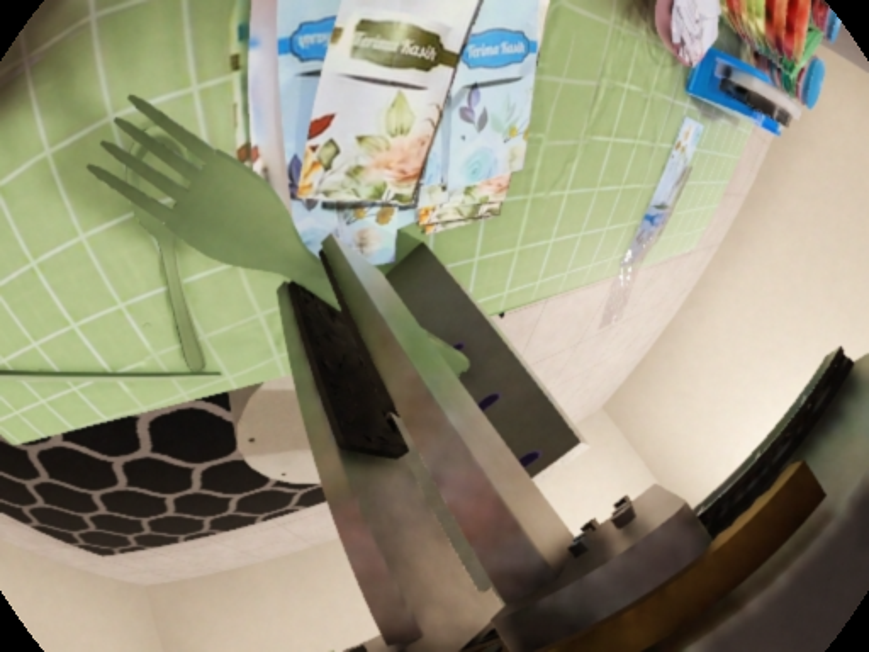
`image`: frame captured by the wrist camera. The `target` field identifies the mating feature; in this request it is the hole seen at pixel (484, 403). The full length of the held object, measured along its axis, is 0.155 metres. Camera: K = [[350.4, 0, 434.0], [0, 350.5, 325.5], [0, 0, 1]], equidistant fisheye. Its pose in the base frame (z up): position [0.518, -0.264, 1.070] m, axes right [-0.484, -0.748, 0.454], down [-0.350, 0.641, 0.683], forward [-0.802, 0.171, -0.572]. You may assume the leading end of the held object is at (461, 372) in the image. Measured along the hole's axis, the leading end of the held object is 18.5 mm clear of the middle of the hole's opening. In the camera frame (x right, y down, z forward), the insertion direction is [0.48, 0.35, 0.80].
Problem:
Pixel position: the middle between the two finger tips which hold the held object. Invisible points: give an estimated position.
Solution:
(331, 282)

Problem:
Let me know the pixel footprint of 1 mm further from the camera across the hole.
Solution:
1.9

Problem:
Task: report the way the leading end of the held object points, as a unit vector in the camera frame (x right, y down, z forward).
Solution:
[0.51, 0.39, 0.77]

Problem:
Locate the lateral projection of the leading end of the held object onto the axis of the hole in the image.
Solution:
(470, 397)

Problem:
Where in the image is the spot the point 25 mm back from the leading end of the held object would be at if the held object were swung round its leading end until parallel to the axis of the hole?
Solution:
(435, 357)

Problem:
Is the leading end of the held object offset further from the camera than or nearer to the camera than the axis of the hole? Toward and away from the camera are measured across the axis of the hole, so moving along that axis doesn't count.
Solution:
further

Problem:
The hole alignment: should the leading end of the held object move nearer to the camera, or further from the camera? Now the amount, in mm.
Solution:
9.6 mm nearer

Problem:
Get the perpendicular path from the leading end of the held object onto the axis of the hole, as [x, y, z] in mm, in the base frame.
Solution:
[0.0, 3.1, 12.4]

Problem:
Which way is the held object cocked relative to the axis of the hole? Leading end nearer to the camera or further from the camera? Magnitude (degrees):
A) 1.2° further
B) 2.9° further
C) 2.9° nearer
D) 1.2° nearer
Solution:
C

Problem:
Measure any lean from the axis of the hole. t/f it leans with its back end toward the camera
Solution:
false

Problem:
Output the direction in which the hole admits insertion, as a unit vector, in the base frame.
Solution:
[-1.00, 0.00, 0.00]

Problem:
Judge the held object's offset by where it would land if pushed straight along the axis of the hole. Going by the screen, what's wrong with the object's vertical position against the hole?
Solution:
It's high

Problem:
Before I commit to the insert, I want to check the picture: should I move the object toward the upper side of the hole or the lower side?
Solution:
Move it toward the lower side in the picture.

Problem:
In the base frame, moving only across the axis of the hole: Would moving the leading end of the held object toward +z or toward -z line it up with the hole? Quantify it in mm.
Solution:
12.4 mm +z

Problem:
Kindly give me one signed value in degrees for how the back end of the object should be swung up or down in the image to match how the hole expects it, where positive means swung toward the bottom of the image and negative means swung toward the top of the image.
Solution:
+1.9°

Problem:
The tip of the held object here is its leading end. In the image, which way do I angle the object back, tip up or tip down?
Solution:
Tip up
